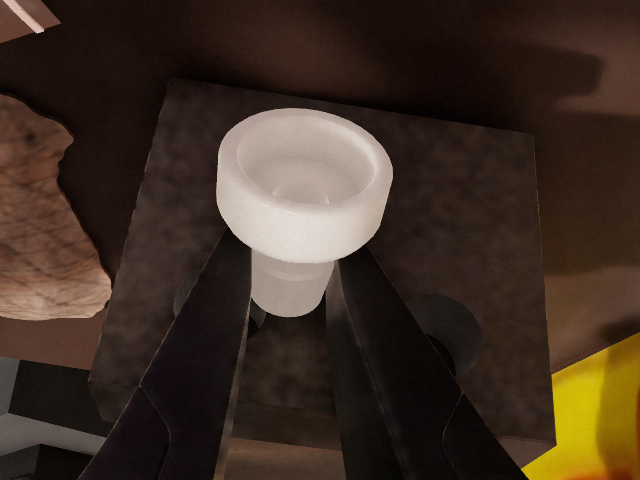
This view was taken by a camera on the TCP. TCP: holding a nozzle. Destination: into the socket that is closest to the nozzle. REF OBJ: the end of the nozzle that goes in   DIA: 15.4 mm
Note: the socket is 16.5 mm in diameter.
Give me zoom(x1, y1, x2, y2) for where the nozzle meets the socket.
zoom(70, 90, 400, 420)
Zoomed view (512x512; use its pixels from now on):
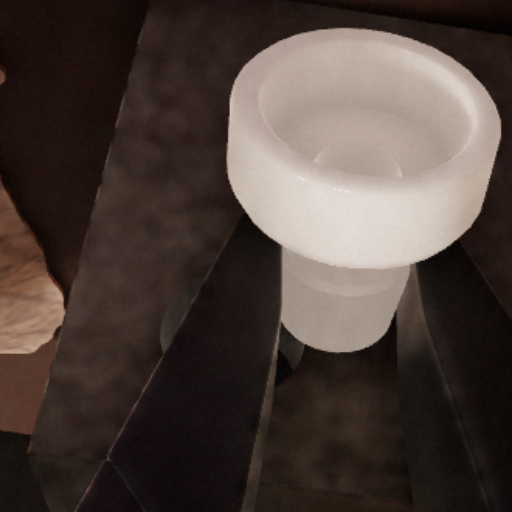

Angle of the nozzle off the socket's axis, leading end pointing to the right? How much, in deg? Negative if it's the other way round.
0

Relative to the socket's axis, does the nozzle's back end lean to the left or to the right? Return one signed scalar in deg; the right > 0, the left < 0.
0

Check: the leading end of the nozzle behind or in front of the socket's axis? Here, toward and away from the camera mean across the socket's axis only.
In front

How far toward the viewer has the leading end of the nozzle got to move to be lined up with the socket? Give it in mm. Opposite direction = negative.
-1.4

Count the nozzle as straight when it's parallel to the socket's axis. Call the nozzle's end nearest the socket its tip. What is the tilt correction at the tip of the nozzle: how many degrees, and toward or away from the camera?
16° away from the camera
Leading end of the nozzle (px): [334, 312]
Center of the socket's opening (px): [233, 332]
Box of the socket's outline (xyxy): [160, 269, 305, 400]
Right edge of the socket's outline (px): [305, 340]
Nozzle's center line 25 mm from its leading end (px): [363, 131]
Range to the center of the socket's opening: 13.2 cm
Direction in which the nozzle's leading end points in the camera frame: [-0.14, 0.72, 0.68]
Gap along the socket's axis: 10.5 mm
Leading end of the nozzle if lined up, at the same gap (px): [235, 290]
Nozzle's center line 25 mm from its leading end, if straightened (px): [359, 186]
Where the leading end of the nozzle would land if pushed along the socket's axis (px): [326, 353]
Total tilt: 16°
